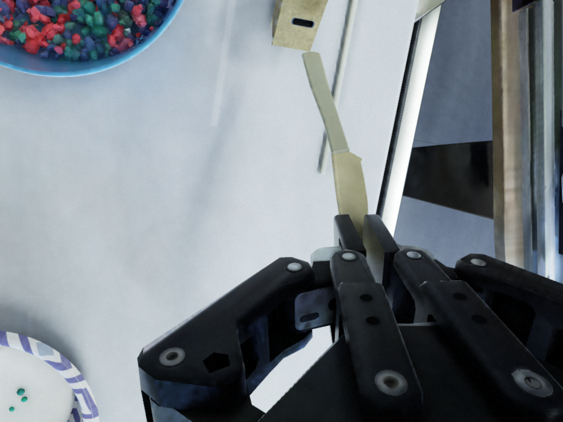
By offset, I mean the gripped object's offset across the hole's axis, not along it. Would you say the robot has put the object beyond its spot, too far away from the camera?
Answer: Yes
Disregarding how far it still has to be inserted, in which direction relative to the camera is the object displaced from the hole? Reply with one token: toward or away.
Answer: away
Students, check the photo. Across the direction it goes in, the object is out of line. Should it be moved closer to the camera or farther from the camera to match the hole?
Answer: Closer
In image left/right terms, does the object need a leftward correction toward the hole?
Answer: Yes
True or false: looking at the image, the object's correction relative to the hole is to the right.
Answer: False
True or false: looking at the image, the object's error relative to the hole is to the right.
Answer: True
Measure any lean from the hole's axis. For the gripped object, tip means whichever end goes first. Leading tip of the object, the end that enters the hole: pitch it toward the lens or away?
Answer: Toward the lens
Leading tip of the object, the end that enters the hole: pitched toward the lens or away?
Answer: Away
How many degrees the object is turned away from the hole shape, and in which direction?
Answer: 8.0° counterclockwise
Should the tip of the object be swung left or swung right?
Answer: It should be swung right.
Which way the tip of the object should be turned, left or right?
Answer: It should be turned to the right.
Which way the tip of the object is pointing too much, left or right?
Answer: It points too much to the left.
